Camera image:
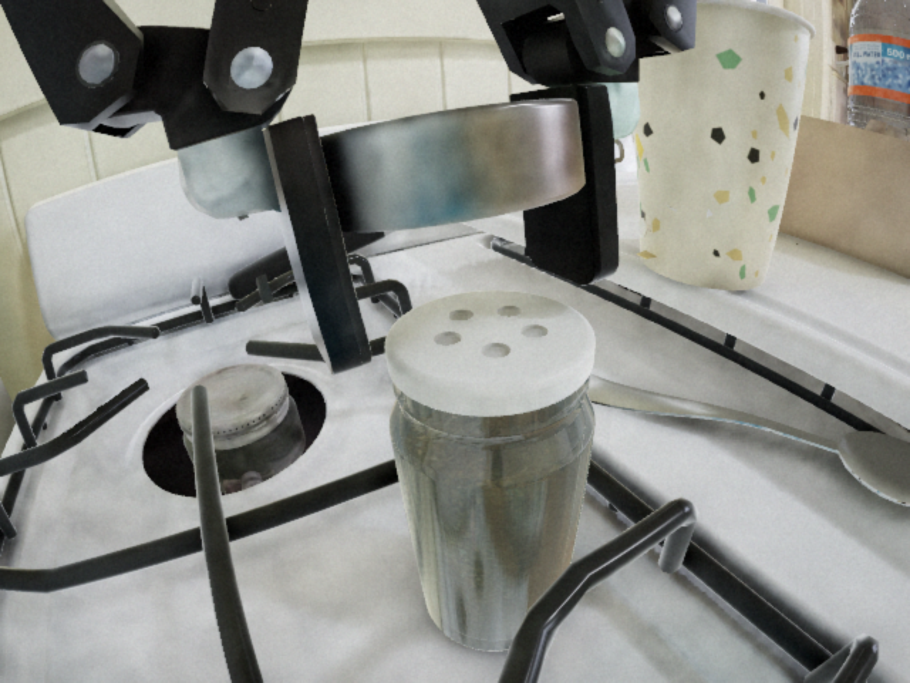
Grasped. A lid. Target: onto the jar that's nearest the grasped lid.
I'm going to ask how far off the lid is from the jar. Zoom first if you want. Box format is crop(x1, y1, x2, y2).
crop(280, 0, 760, 480)
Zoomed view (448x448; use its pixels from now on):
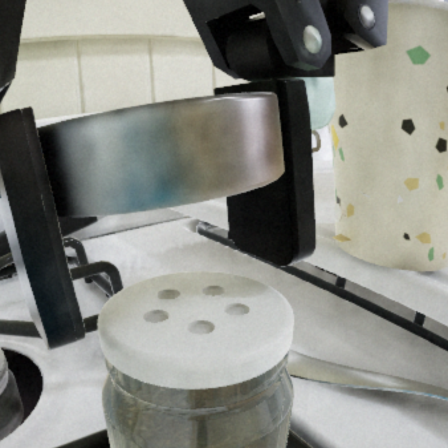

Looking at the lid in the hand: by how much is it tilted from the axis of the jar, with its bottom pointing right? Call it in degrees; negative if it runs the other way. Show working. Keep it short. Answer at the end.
Bottom at [161, 183]
10 mm back along its center line: [152, 128]
If it were straight, that would be at [157, 127]
The difference has a component of 5.5 px left
At about 5.79 px/mm, that's 5.5 / 5.79 = 0.9 mm
Its rear end leans asin(0.9 / 10) = 5° that way, so its bottom points right
So: 5

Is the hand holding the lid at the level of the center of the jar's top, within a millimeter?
No
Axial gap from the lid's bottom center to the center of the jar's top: 24.6 mm
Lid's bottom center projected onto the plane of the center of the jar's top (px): [168, 306]
